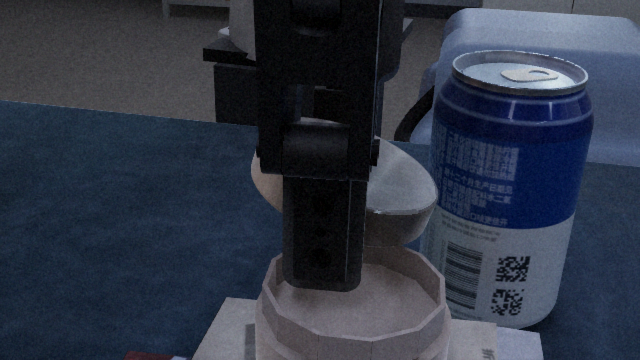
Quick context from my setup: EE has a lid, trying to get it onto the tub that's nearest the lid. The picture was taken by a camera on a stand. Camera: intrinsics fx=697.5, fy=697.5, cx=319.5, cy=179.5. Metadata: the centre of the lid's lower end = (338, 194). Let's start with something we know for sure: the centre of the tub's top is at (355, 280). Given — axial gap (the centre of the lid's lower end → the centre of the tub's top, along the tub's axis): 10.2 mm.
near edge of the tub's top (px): (353, 340)
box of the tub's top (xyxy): [263, 234, 446, 339]
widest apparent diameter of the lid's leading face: 184 px
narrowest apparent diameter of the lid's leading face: 82 px
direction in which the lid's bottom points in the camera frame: [-0.31, 0.85, 0.44]
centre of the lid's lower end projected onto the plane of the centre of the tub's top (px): (337, 222)
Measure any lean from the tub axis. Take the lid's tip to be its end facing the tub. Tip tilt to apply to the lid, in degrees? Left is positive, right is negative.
-16.6°
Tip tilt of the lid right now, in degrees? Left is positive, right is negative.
+16.6°
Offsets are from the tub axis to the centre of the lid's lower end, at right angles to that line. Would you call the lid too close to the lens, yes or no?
No
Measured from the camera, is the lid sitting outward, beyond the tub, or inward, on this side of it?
Outward
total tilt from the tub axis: 16.6°
